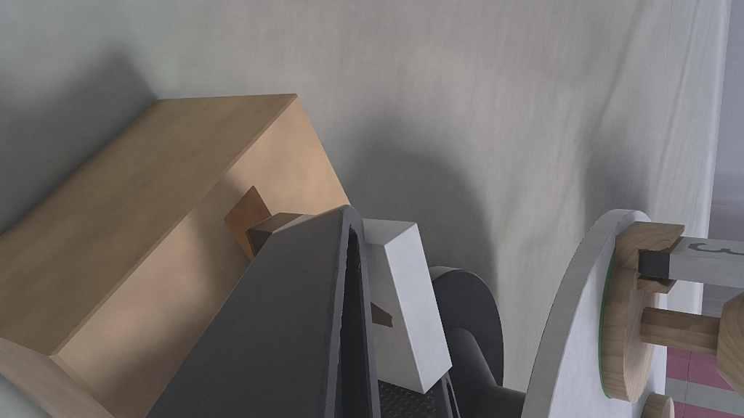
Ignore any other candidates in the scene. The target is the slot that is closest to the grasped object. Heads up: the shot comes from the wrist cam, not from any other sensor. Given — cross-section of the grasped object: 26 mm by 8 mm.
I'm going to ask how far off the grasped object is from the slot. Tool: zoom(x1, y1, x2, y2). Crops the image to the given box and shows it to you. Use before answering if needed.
zoom(190, 38, 570, 418)
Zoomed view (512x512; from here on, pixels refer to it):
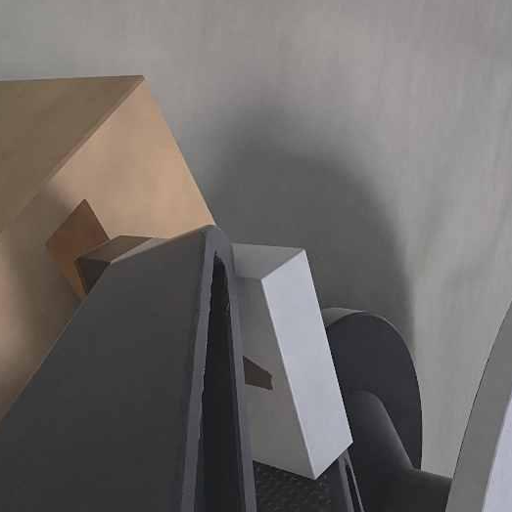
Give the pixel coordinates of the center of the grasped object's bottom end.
(119, 328)
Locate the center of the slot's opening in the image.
(108, 290)
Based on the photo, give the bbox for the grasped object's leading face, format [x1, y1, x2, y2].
[69, 235, 163, 420]
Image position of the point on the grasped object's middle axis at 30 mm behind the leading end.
(277, 360)
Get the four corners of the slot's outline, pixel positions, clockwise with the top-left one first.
(84, 197), (163, 329), (130, 375), (44, 244)
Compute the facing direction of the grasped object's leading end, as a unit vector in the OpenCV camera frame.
[-0.72, -0.04, 0.69]
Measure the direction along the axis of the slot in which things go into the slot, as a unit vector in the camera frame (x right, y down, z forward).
[-0.82, -0.07, 0.57]
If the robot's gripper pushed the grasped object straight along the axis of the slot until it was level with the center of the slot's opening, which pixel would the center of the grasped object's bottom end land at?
(99, 324)
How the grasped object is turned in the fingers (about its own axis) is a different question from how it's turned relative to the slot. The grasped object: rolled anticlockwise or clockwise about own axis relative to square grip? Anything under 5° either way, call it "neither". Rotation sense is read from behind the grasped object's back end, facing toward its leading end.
Clockwise
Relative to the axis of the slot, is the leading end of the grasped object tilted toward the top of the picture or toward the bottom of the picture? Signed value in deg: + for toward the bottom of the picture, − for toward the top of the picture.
0
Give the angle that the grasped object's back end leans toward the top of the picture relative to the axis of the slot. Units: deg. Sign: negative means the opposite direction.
0
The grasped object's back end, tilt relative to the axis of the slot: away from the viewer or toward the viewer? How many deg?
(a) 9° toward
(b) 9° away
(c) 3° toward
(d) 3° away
a
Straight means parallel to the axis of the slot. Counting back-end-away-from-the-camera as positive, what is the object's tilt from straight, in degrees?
-9 degrees
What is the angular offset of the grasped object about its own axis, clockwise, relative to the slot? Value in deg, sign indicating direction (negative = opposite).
18
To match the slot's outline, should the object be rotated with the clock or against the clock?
against
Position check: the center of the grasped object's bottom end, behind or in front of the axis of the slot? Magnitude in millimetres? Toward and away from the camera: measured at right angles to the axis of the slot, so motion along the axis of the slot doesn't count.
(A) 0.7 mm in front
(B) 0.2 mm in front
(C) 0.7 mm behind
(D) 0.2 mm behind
A
